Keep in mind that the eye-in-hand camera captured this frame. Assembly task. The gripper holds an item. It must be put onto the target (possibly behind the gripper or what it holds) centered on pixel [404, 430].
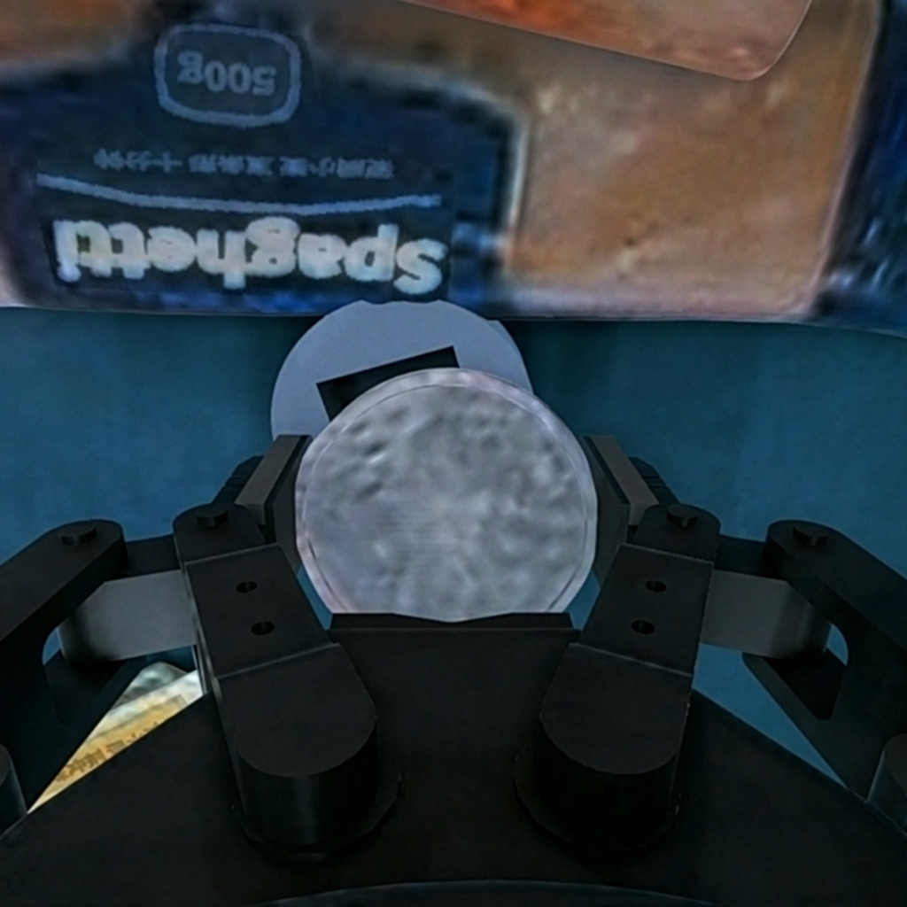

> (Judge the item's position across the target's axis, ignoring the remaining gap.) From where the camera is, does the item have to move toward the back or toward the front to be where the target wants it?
front

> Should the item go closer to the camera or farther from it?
Closer

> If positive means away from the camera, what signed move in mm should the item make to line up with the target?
-11.6 mm

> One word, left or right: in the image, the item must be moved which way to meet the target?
left

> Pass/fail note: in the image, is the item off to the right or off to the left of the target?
Off to the right

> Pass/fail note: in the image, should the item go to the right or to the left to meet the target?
To the left

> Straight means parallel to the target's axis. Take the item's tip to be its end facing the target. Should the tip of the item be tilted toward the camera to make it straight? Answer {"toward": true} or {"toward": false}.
{"toward": true}

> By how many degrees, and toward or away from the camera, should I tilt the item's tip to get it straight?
11 degrees, toward the camera.
